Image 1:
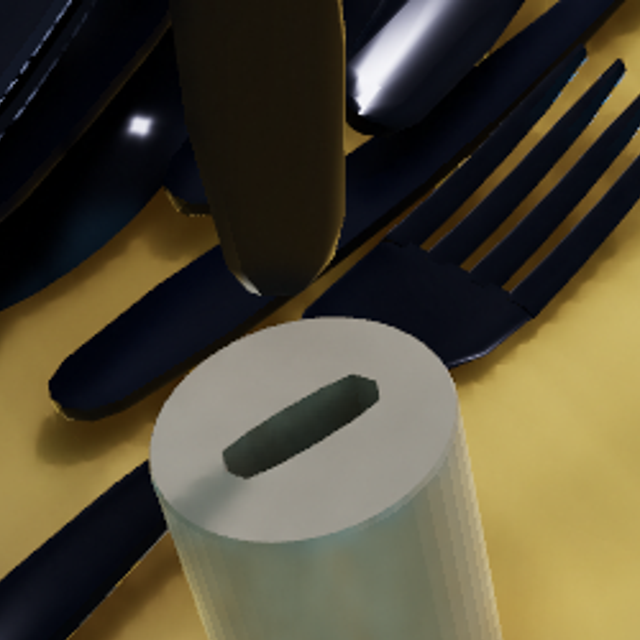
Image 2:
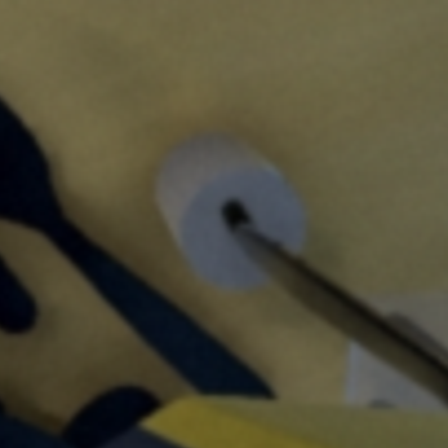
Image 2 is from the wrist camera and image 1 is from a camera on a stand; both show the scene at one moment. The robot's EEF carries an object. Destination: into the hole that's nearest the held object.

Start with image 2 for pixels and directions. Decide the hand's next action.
Tilt the object's rear end 6 deg to the left and 4 deg toward the bottom of the picture, pivoting on its leading end. Move the object 3.0 mm to the right and 2.3 mm toward the bottom of the picture. Then guide it straight in.
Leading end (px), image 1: (294, 281)
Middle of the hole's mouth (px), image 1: (300, 425)
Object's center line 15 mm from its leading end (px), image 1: (270, 137)
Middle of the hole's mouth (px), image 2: (244, 230)
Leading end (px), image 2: (243, 240)
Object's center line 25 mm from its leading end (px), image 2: (287, 272)
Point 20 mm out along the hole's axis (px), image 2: (267, 261)
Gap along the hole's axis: 12.7 mm
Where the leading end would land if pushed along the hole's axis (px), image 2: (230, 221)
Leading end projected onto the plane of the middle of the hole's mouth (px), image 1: (323, 396)
